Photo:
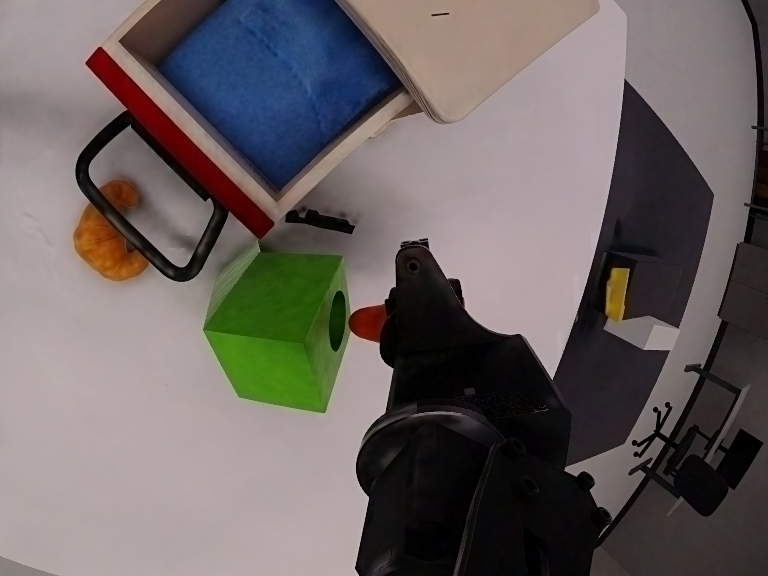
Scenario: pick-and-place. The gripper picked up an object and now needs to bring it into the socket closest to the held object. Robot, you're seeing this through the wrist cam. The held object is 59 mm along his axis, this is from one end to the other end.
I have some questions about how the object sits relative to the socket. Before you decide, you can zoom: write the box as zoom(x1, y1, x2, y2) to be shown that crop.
zoom(280, 260, 390, 370)
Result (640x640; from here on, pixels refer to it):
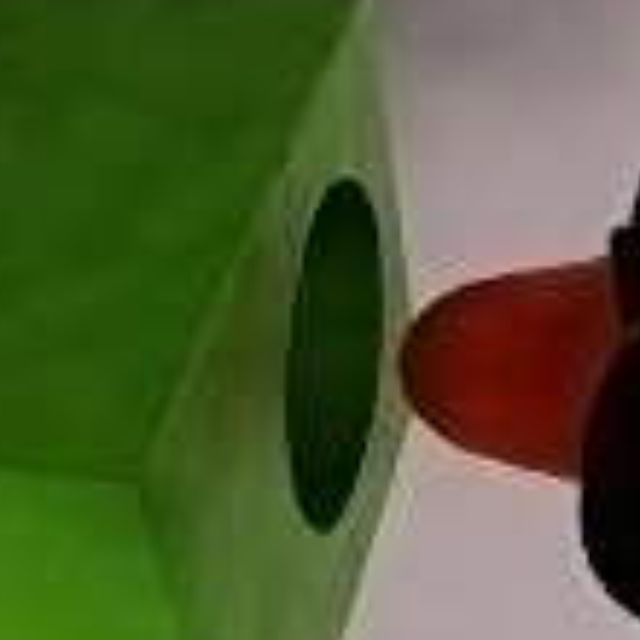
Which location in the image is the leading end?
[399, 360]
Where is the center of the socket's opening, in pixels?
[336, 355]
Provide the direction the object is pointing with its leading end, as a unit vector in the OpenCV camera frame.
[-0.99, -0.06, 0.12]
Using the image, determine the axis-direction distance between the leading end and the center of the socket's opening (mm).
4 mm
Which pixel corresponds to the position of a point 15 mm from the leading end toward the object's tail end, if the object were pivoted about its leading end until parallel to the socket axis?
[563, 374]
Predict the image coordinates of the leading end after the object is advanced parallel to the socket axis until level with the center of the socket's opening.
[352, 356]
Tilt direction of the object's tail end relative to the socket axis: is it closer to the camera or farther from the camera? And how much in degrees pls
Farther, 1°
